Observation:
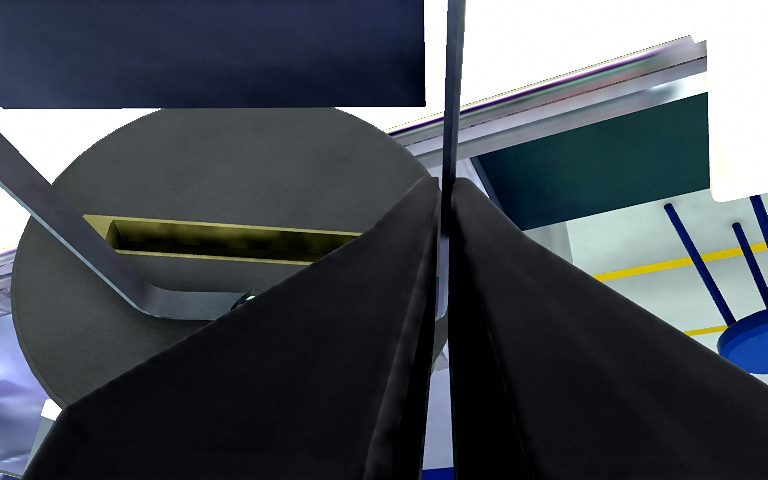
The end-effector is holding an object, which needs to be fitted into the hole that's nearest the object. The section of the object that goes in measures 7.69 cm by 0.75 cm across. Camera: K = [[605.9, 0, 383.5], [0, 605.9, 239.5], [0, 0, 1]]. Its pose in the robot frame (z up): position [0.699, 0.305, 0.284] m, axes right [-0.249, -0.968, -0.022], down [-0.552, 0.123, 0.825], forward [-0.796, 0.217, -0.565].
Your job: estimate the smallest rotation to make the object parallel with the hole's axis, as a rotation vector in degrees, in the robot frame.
[2, 6, -10]
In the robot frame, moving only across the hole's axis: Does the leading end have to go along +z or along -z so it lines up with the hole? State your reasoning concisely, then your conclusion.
Move right ≈ -10.2 mm, along [-0.34, -0.92, -0.21]
Move to the far side ≈ 28.0 mm, along [0.07, 0.19, -0.98]
z: -10.2 × -0.21 + 28.0 × -0.98 = -25.3 mm
Answer: -z
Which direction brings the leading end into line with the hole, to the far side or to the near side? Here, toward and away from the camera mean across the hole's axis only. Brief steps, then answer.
Leading end at [294, 309], hole at [249, 243]
Gap along the axis ≈ 9.4 mm
Pushed straight in, it lands at [295, 326]
Its miss has a component of 87.5 px to the near side
Scale that way ≈ 3.12 px/mm
Offset = 87.5 / 3.12 = 28.0 mm
Answer: Far side
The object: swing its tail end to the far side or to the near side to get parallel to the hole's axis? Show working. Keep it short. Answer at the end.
If it were straight, the object would be seen about 28° from end-on
It's seen about 24° from end-on
Its tail end leans 28 - 24 = 4° to the near side, so its leading end points to the far side
Answer: Far side
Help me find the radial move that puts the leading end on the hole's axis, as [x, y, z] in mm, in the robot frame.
[5.5, 14.8, -25.3]
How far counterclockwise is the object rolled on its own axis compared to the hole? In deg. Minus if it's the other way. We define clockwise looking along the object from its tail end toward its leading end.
-2
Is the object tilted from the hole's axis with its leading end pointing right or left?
Right
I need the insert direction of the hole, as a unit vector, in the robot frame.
[-0.94, 0.35, 0.00]
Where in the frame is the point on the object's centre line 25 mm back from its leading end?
[271, 268]
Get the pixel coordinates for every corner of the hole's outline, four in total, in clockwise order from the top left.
[111, 219], [386, 237], [386, 266], [102, 248]
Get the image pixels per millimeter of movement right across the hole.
3.6
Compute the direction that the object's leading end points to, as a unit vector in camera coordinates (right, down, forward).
[0.07, 0.46, 0.88]
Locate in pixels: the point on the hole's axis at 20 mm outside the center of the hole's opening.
[243, 200]
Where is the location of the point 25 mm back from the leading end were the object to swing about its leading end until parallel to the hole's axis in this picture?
[292, 256]
